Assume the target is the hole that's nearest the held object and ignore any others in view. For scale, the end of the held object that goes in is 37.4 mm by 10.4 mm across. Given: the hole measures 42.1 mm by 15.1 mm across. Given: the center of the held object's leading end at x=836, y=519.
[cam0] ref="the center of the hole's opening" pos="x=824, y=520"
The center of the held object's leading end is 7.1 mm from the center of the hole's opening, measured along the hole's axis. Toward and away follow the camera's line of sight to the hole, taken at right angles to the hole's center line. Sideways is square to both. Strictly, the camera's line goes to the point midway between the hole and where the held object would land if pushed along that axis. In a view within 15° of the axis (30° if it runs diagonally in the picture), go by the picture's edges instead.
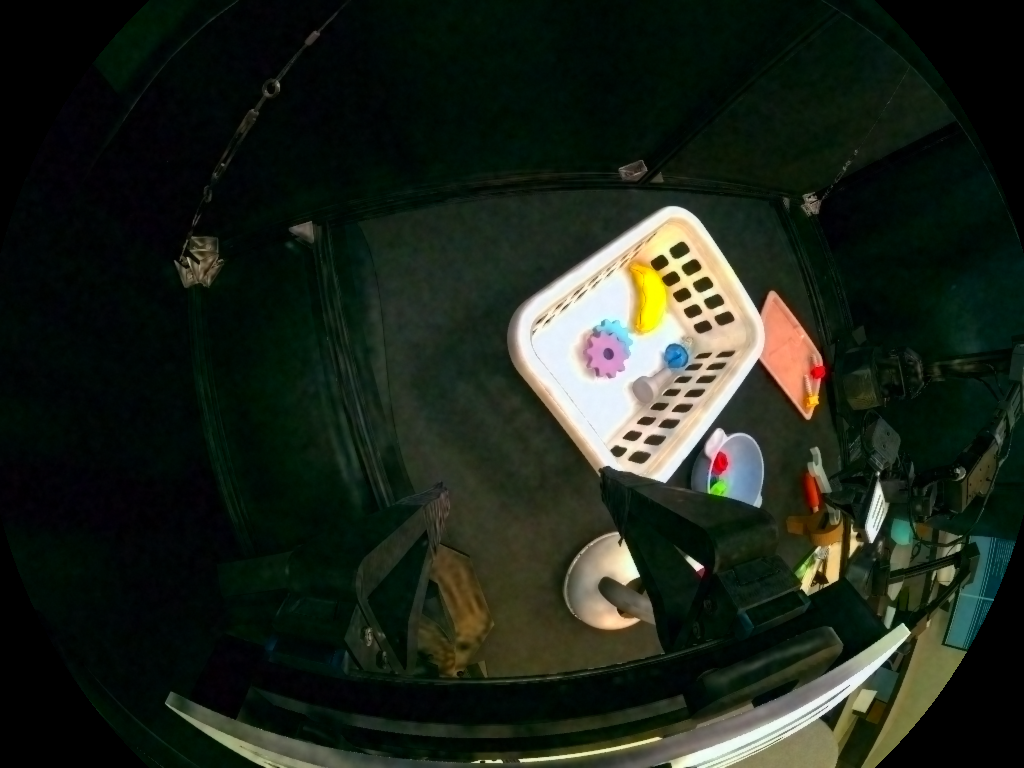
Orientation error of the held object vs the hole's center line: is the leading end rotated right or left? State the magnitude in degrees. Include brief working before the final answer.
Leading end at x=836, y=519
50 mm back along its center line: x=830, y=502
If it were straight, that would be at x=834, y=496
The difference has a component of 4.8 px left
At about 0.57 px/mm, that's 4.8 / 0.57 = 8.4 mm
Its rear end leans asin(8.4 / 50) = 10° that way, so its leading end points right
Answer: 10° right
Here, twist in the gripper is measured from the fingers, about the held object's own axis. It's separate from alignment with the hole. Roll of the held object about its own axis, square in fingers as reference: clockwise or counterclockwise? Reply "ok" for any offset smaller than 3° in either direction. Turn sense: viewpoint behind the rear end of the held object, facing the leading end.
counterclockwise
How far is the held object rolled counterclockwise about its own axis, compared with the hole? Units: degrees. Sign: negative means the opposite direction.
6
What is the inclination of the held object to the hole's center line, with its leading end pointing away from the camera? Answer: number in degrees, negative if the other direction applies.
13
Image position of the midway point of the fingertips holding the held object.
x=822, y=489
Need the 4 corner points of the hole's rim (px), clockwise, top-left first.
x=824, y=512, x=831, y=512, x=824, y=529, x=816, y=528
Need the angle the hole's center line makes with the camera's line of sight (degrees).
51
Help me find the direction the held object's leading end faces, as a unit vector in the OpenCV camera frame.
[0.67, 0.74, 0.07]
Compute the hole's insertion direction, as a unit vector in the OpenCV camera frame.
[0.45, 0.89, 0.03]
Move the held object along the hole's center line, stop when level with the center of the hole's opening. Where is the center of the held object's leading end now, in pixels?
x=837, y=522
